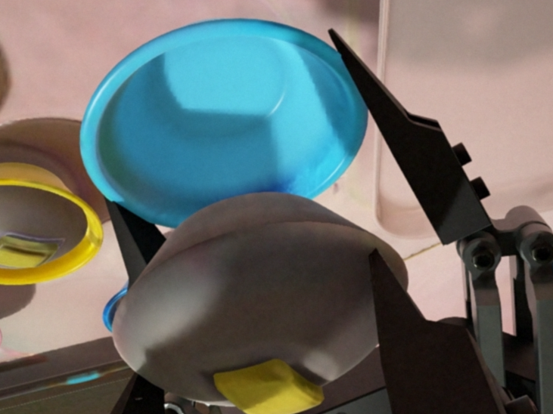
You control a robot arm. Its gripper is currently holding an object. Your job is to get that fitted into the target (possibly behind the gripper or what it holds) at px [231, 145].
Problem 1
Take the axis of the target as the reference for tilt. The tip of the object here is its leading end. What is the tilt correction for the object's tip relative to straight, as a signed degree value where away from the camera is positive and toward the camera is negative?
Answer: -2°
